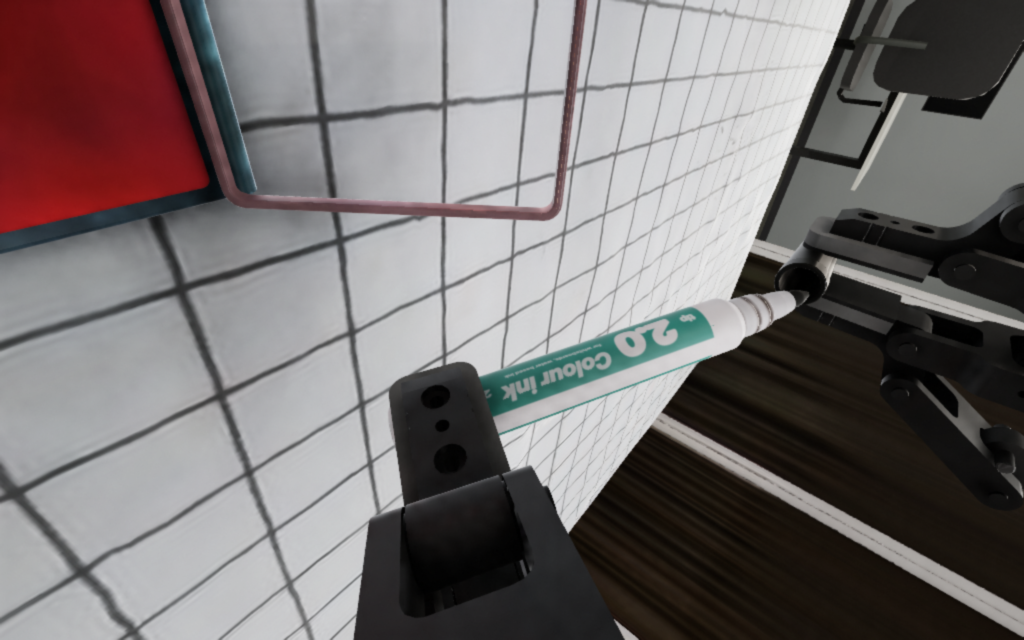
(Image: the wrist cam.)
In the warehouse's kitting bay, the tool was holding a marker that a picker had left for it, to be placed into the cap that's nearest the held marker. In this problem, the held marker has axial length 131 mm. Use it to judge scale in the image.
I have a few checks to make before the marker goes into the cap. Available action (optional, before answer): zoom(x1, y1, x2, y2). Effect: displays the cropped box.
zoom(740, 150, 910, 320)
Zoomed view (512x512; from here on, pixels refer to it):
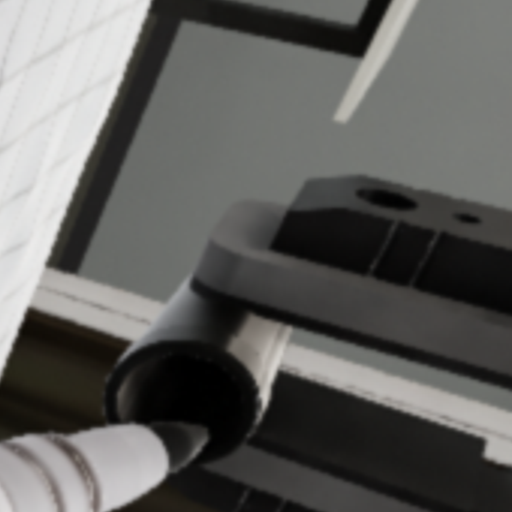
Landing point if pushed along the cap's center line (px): (239, 365)
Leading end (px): (203, 433)
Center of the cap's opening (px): (178, 406)
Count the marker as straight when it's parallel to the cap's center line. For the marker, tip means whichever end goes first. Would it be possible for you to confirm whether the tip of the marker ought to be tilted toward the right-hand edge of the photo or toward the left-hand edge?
It ought to be tilted toward the left-hand edge.
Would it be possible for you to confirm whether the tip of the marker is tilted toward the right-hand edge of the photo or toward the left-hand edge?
It is tilted toward the right-hand edge.
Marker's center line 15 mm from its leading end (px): (84, 474)
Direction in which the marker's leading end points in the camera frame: [0.93, -0.30, 0.20]
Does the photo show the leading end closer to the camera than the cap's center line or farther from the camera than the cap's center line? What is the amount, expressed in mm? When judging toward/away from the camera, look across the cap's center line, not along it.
7 mm closer
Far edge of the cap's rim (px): (153, 450)
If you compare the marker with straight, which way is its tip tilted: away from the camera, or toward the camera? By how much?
Toward the camera, 13 degrees
